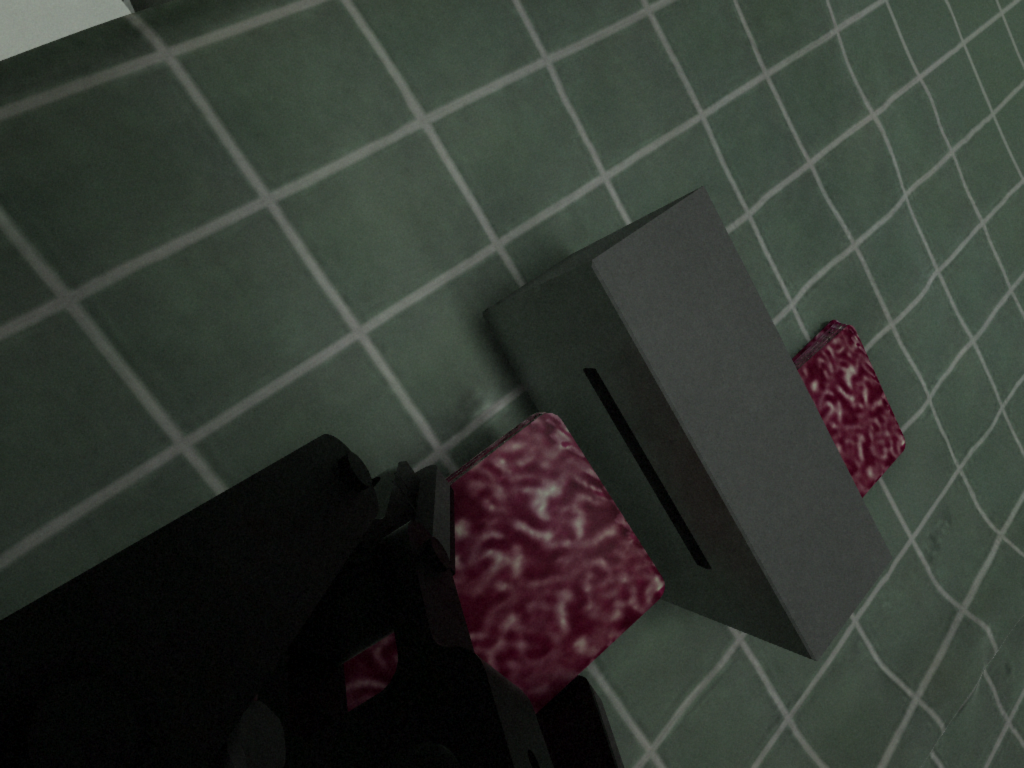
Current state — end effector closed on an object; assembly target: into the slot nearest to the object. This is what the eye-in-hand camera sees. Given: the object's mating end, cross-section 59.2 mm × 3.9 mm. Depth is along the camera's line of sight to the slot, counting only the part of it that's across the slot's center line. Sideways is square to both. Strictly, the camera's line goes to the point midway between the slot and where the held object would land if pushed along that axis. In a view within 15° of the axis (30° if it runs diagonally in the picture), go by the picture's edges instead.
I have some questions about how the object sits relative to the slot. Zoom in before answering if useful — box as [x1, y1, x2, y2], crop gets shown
[380, 260, 750, 630]
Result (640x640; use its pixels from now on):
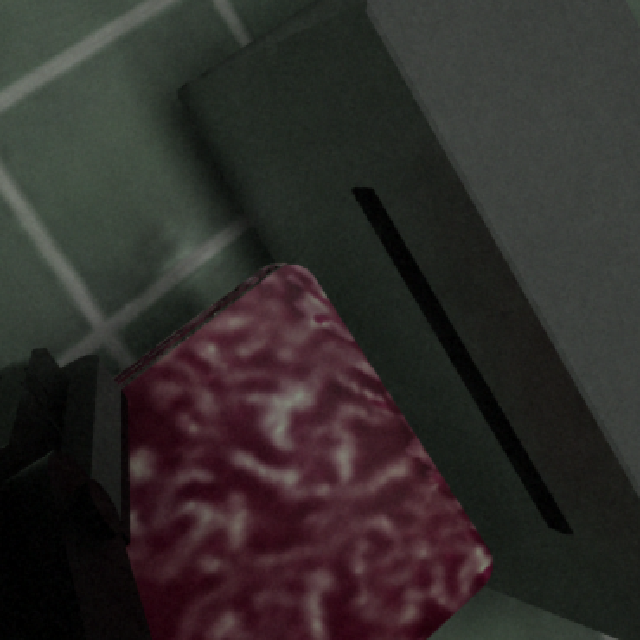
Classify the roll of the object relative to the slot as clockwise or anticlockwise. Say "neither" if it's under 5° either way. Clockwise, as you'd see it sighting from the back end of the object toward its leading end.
neither
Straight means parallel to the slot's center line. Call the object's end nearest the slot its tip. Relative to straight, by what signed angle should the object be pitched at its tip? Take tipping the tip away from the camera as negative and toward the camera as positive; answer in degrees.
-9°
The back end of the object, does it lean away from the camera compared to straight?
Yes
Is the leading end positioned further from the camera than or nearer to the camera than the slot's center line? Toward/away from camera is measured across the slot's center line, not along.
further
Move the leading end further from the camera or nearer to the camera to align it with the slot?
nearer
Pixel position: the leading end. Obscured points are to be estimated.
(401, 416)
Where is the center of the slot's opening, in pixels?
(465, 366)
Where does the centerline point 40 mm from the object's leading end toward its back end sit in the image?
(176, 602)
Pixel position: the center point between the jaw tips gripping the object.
(177, 610)
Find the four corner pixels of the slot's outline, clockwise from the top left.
(349, 188), (370, 184), (575, 536), (549, 528)
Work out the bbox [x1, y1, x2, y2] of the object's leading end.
[297, 256, 496, 561]
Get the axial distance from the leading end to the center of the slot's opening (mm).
10.1 mm
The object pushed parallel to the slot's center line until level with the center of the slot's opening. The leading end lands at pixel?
(448, 372)
